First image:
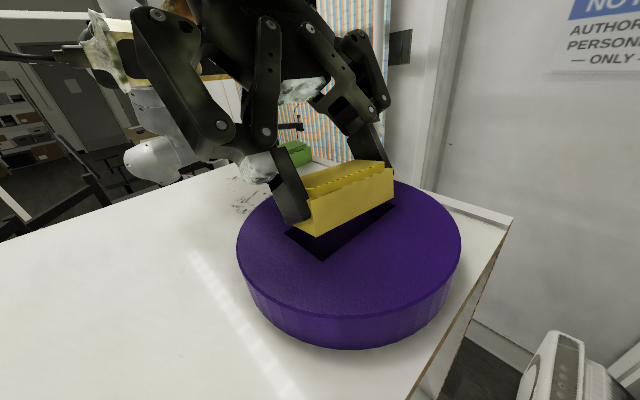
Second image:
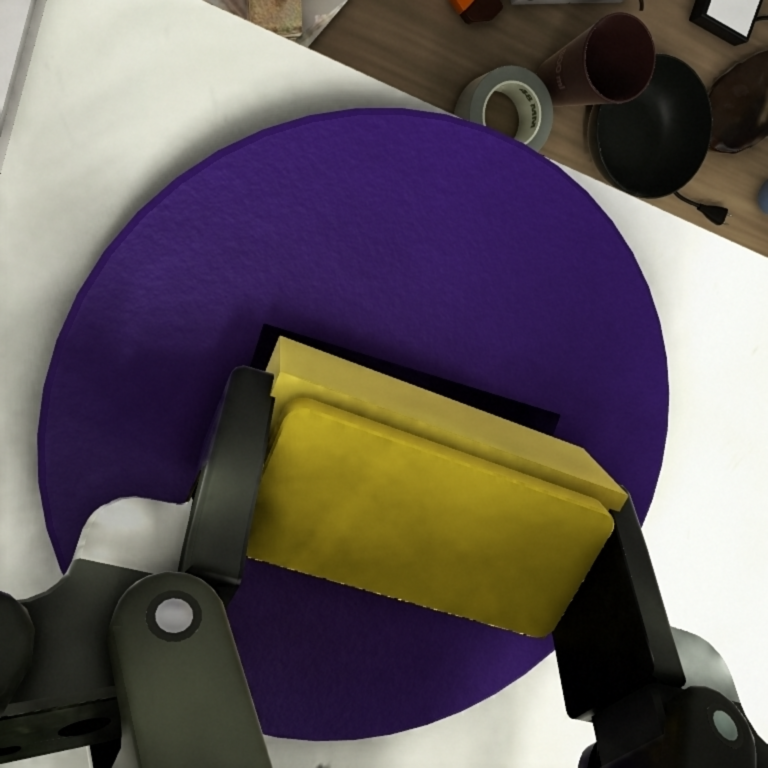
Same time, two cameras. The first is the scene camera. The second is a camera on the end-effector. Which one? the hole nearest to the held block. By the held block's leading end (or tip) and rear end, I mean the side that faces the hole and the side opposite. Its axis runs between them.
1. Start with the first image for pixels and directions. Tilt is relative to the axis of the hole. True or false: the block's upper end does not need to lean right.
false
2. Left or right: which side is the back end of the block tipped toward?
Left
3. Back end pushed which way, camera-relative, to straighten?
Toward the camera.
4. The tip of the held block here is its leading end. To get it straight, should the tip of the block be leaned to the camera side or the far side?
Lean it 11° to the far side.
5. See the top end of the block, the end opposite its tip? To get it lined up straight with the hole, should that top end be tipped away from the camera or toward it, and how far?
Toward the camera, 11 degrees.
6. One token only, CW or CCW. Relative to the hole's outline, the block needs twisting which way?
CCW
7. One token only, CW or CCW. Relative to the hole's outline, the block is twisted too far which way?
CW
